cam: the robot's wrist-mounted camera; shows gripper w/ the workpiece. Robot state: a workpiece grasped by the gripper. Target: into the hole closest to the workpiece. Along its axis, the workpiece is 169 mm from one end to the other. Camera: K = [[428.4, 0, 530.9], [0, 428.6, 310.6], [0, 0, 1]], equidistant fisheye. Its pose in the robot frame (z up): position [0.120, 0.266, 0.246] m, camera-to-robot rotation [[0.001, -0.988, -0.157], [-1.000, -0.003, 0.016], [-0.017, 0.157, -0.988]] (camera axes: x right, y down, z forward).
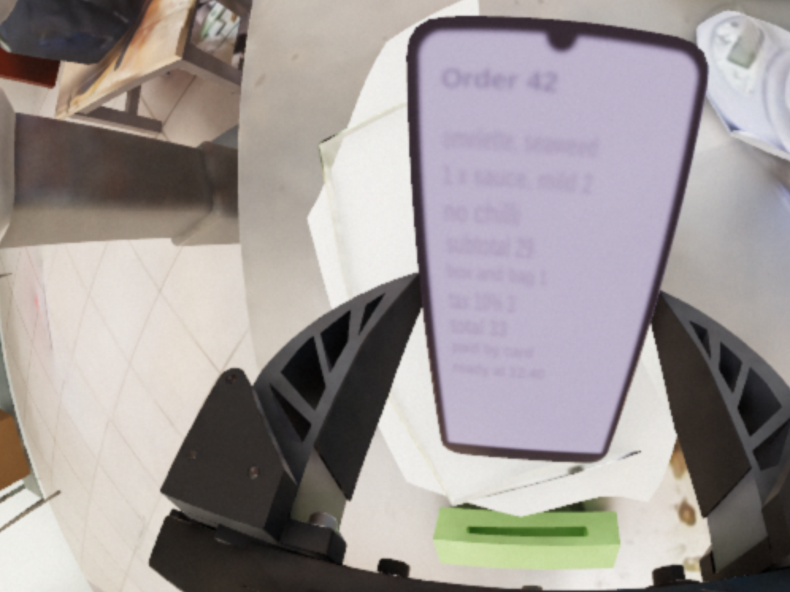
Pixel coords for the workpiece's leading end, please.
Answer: (523, 455)

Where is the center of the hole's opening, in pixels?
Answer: (527, 531)

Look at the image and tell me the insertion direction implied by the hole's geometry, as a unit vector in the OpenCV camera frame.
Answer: [0.00, 0.88, 0.48]

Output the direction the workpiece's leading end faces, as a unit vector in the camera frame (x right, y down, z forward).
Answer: [-0.06, 0.79, 0.61]

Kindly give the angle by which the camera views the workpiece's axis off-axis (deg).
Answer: 33.2

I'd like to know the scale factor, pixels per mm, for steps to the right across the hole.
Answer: 1.6

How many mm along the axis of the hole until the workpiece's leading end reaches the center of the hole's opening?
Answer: 88 mm

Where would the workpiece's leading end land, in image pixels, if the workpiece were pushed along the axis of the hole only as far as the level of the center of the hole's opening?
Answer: (526, 549)

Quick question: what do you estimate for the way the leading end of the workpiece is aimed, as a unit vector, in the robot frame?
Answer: [-0.88, 0.07, -0.48]

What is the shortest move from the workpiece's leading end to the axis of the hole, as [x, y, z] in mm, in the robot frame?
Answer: [4.6, -0.4, -12.7]

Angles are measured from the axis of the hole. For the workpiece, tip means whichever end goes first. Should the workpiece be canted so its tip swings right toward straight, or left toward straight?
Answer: Right

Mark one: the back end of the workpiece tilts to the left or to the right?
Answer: right

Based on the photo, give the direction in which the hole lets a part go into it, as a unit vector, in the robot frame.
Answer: [-0.94, 0.00, -0.34]

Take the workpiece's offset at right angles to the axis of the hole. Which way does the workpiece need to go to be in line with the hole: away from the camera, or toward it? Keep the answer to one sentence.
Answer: It needs to go away from the camera.

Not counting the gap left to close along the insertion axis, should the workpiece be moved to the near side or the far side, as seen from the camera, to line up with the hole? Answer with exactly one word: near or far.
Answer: far

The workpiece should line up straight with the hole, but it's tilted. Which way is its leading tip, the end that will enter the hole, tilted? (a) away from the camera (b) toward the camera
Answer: a

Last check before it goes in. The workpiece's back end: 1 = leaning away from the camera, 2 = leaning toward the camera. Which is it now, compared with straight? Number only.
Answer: 2
